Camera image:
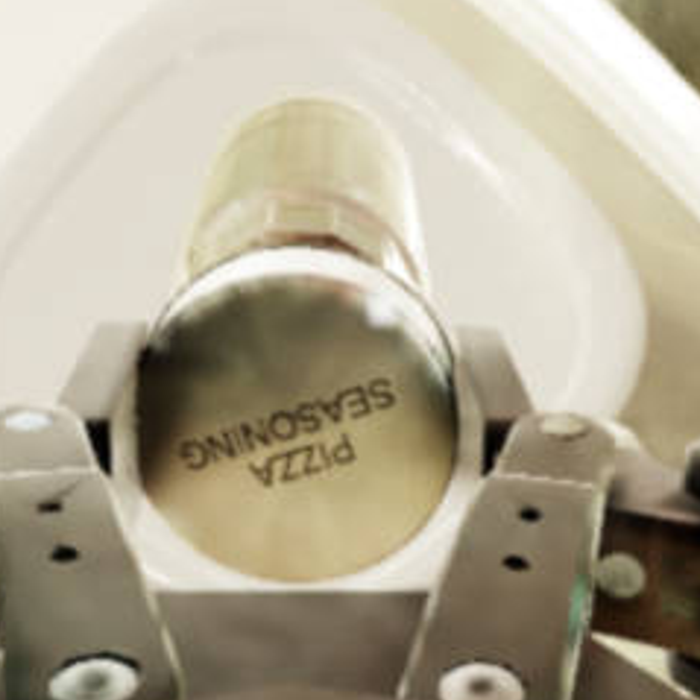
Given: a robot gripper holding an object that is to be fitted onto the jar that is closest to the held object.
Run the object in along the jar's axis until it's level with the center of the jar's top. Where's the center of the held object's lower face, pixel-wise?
[302, 356]

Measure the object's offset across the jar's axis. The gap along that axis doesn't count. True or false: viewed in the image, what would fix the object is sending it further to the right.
False

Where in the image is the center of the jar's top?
[296, 342]

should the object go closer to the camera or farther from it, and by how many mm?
closer to the camera, 2.2 mm

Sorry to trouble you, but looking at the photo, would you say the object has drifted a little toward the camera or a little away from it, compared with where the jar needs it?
away

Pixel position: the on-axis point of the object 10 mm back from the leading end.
[294, 424]

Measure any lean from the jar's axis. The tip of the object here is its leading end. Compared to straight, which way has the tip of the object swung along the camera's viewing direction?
Away from the camera

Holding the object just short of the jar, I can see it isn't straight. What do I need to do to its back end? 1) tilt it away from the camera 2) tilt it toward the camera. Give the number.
1

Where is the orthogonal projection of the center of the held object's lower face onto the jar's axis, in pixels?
[292, 384]

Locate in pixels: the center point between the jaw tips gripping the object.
[294, 387]

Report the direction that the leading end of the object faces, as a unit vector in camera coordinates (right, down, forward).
[0.02, -0.38, 0.93]

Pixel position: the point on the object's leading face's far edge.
[286, 542]

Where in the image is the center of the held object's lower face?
[299, 399]
